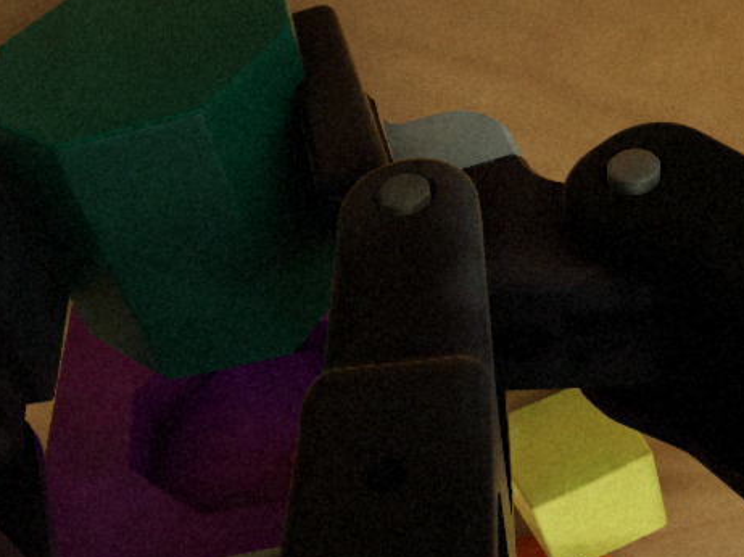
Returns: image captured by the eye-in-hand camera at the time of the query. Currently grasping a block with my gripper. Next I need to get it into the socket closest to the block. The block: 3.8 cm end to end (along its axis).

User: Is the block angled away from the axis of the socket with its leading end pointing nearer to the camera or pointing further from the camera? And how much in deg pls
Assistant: 4° further
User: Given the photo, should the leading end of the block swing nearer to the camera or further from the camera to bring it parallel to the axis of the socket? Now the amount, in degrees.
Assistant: 4° nearer
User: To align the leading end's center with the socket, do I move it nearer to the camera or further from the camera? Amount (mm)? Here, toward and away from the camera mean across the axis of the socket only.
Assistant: 3.9 mm nearer
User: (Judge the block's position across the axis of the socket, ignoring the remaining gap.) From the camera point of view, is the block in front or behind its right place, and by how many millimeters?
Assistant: Behind, 3.9 mm
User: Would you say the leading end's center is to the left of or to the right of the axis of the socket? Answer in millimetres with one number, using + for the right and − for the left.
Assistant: 3.6
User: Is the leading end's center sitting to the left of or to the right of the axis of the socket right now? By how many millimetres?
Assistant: 3.6 mm right
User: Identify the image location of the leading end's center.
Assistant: (223, 267)
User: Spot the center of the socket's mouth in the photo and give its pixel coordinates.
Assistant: (253, 403)
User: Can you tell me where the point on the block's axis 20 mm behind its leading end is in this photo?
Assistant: (178, 157)
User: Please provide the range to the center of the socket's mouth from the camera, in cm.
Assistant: 14.1 cm
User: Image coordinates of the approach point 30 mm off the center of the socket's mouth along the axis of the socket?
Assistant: (189, 256)
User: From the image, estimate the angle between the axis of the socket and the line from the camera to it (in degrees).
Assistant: 44
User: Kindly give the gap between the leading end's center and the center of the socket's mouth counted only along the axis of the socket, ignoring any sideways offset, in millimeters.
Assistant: 23.2
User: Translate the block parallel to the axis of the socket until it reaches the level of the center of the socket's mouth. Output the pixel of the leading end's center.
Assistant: (268, 377)
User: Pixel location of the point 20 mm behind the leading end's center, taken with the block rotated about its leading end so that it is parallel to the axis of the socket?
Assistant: (176, 150)
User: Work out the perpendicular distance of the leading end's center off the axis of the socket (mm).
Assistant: 5.3
